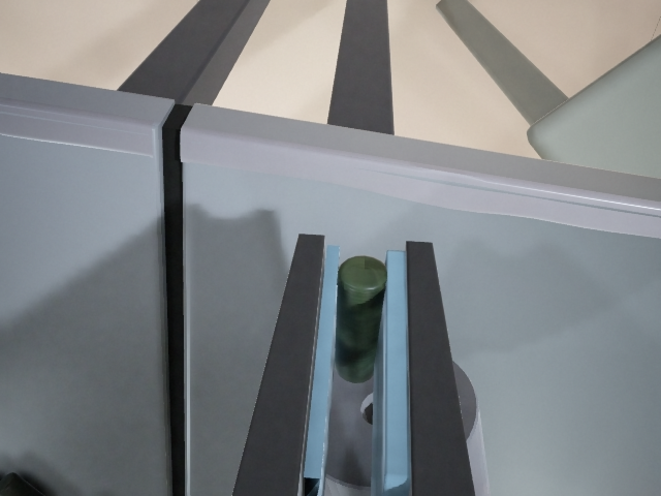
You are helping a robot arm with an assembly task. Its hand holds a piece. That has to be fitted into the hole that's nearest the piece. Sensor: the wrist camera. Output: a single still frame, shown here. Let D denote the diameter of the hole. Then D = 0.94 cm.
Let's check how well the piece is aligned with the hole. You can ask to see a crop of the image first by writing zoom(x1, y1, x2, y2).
zoom(280, 190, 530, 440)
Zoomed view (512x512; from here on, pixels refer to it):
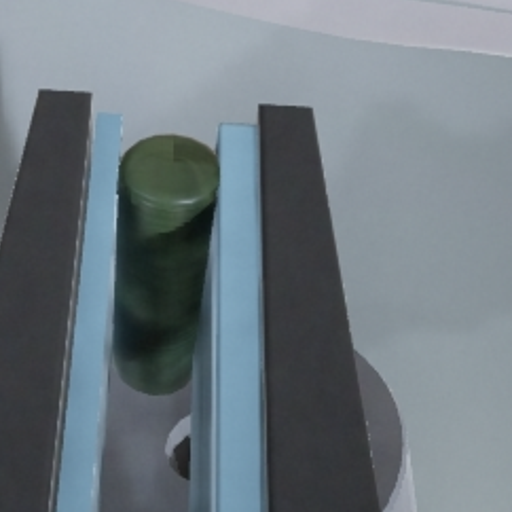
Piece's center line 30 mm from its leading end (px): [170, 191]
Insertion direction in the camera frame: [0.22, 0.81, 0.55]
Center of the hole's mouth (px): [213, 444]
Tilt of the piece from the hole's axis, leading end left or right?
Left
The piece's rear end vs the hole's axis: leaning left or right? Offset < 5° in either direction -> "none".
Right
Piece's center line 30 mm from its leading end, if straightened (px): [83, 105]
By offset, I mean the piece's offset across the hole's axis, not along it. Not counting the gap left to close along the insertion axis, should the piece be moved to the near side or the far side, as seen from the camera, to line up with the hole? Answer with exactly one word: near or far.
near
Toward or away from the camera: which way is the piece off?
Away from the camera
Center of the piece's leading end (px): [154, 363]
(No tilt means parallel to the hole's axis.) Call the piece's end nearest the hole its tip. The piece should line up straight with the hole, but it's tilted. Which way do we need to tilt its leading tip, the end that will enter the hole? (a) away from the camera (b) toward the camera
b
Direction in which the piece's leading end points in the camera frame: [-0.01, 0.59, 0.81]
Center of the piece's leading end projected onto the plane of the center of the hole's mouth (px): [172, 427]
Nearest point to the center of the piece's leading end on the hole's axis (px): [197, 379]
